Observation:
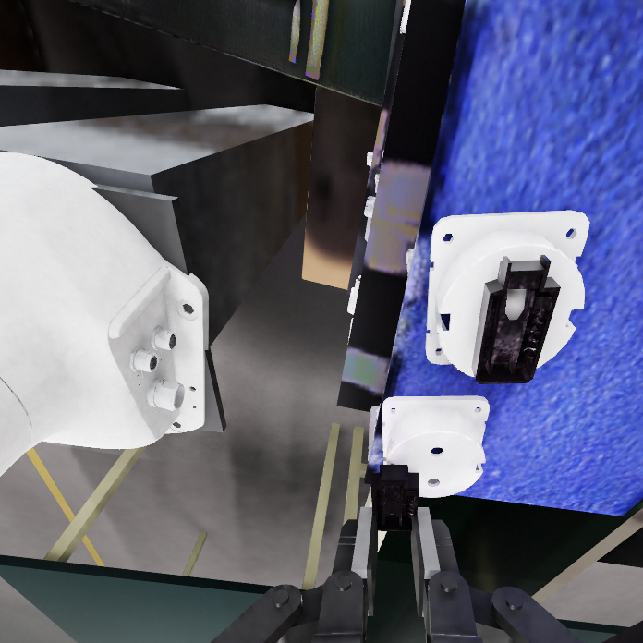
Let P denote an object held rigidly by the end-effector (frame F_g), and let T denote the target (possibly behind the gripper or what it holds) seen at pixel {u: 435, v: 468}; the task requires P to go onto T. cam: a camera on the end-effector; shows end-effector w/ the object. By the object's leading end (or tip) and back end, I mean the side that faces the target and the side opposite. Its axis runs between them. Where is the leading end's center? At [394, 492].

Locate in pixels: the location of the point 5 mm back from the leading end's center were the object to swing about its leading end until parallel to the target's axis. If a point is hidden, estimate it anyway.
[394, 502]
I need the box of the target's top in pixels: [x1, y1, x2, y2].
[386, 431, 485, 498]
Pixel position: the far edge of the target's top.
[435, 498]
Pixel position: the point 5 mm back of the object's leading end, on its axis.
[394, 502]
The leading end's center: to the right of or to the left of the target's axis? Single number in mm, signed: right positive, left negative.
-17.1
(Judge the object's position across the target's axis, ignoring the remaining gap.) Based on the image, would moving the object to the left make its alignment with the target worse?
Yes
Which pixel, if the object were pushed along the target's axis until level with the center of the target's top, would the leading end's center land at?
[394, 469]
